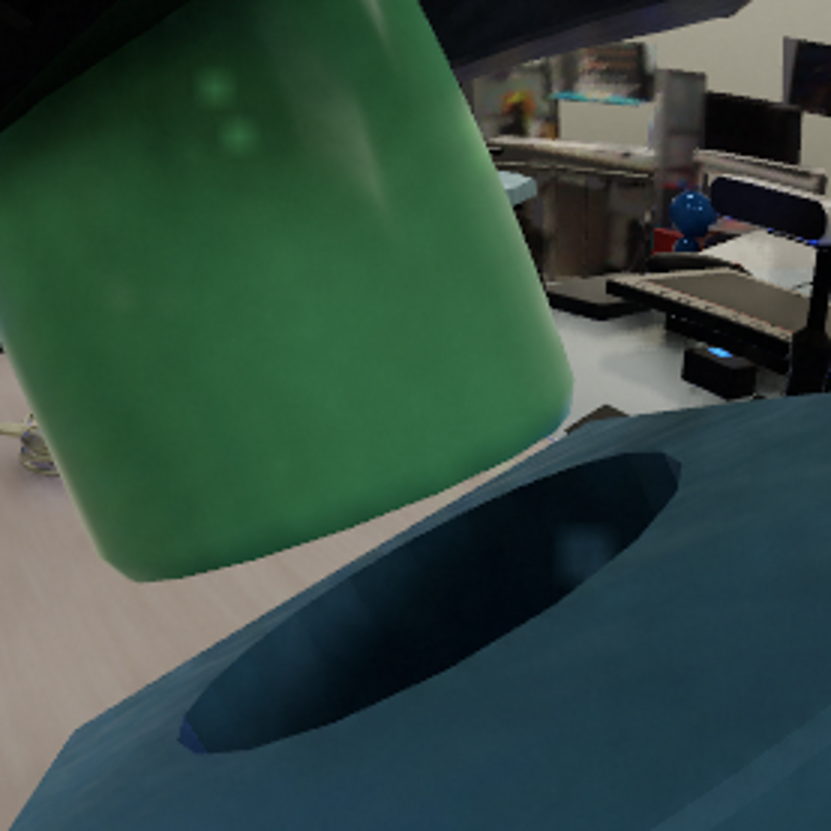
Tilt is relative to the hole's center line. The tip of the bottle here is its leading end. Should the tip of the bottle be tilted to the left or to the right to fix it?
The tip should be tilted to the right.
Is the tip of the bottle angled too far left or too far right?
Too far left
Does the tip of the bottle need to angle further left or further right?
Further right
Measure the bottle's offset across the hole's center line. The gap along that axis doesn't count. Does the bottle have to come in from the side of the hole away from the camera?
Yes
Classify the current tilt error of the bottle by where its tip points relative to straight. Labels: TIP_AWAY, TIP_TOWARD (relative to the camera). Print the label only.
TIP_AWAY
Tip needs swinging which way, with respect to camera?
Toward the camera.
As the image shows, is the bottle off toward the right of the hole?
No
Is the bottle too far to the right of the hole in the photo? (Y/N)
N
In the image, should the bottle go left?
No
